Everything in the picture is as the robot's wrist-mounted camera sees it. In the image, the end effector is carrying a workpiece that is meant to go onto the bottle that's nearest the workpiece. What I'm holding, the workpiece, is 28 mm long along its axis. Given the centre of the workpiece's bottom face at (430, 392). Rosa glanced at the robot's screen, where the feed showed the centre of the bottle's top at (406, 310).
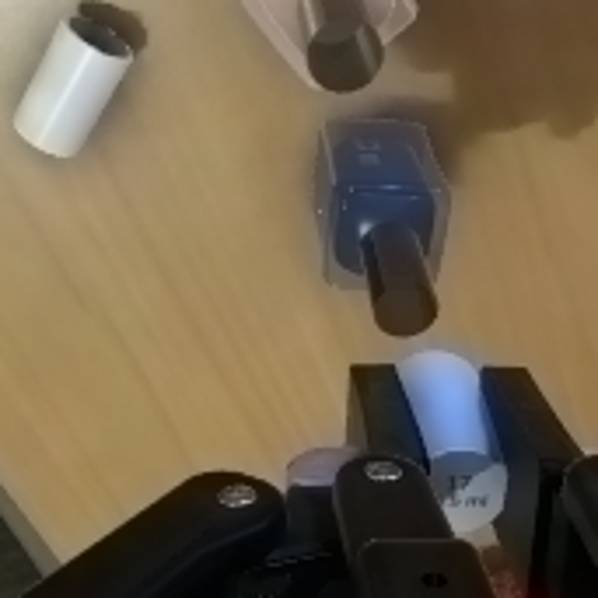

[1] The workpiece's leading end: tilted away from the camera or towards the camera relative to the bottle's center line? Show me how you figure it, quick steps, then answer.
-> If it were straight, the workpiece would be seen about 40° from end-on
It's seen about 35° from end-on
Its rear end leans 40 - 35 = 5° towards the camera, so its leading end points away from the camera
=> away
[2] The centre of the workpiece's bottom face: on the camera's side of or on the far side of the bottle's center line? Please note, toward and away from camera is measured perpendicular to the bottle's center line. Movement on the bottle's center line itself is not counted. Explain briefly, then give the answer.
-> Leading end at (430, 392), bottle at (406, 310)
Gap along the axis ≈ 28.2 mm
Pushed straight on, it lands at (406, 303)
Its miss has a component of 7.1 px towards the camera
Scale that way ≈ 4.14 px/mm
Offset = 7.1 / 4.14 = 1.7 mm
=> camera's side
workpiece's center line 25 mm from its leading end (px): (454, 483)
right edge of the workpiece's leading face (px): (479, 379)
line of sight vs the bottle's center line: 35°
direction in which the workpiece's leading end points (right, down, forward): [-0.01, -0.50, 0.87]
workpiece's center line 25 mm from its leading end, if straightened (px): (458, 493)
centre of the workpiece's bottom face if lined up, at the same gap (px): (430, 400)
